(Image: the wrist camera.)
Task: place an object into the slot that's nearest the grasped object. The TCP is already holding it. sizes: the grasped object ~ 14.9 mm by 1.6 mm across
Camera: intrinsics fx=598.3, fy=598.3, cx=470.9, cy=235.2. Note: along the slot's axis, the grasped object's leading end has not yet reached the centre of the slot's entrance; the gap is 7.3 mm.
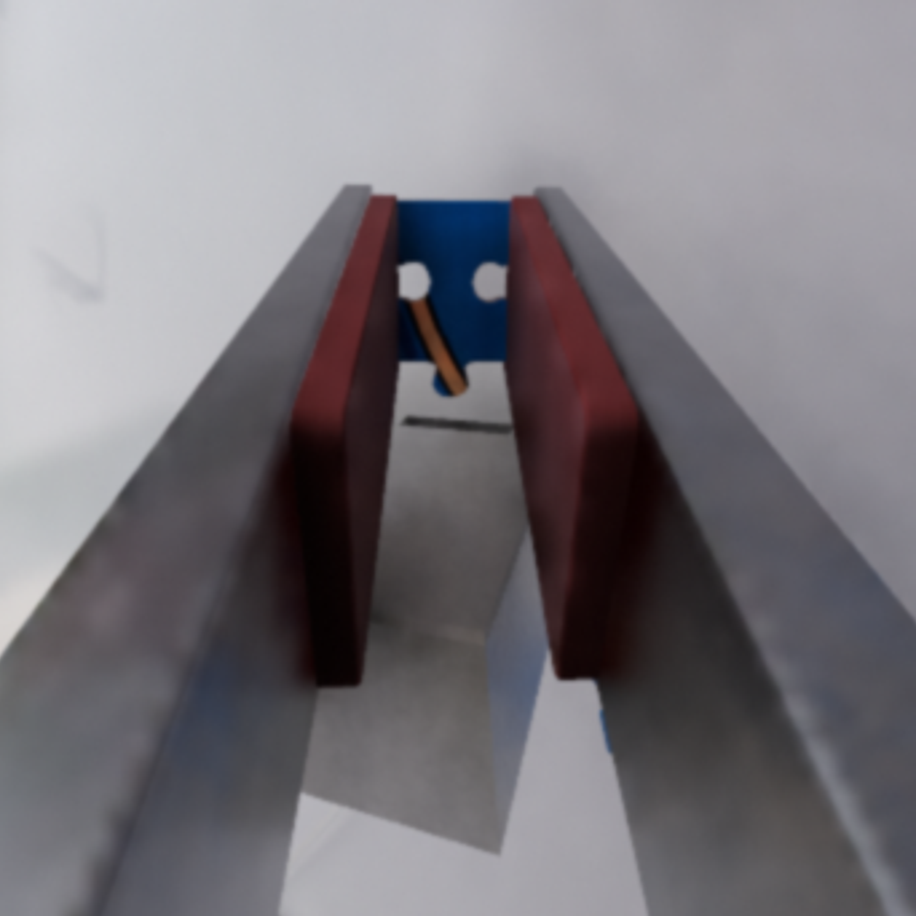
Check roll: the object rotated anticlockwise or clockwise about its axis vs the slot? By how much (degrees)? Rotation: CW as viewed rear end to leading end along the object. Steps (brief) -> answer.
Across its leading end, its midline runs from (432, 394) to (467, 394)
Matched to the slot, that would run from (434, 392) to (467, 397)
So it's rolled about 21° anticlockwise
Answer: anticlockwise, 21°
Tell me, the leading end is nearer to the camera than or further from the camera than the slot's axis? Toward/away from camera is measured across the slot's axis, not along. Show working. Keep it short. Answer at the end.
Leading end at (450, 394), slot at (456, 424)
Gap along the axis ≈ 7.3 mm
Pushed straight in, it lands at (454, 448)
Its miss has a component of 23.2 px nearer to the camera
Scale that way ≈ 3.44 px/mm
Offset = 23.2 / 3.44 = 6.7 mm
Answer: nearer
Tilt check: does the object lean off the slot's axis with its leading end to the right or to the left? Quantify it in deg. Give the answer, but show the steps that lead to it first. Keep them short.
Leading end at (450, 394)
20 mm back along its center line: (451, 239)
If it were straight, that would be at (439, 239)
The difference has a component of 12.7 px to the right
At about 8.12 px/mm, that's 12.7 / 8.12 = 1.6 mm
Its rear end leans asin(1.6 / 20) = 5° that way, so its leading end points to the left
Answer: left, 5°
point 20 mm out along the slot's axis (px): (446, 285)
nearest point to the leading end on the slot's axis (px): (452, 375)
